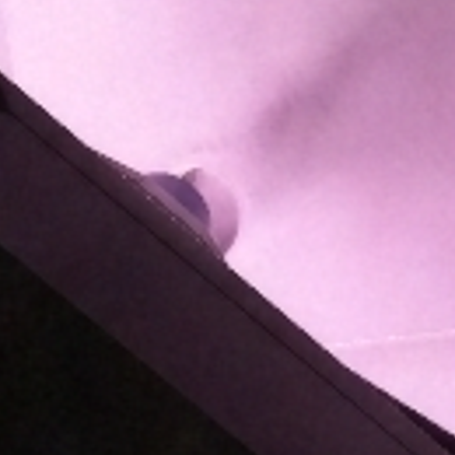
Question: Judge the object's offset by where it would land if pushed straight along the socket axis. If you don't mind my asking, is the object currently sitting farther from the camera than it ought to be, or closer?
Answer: closer

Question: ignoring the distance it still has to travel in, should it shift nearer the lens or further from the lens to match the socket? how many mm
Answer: further from the lens, 3 mm

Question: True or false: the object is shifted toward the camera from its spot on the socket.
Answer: True
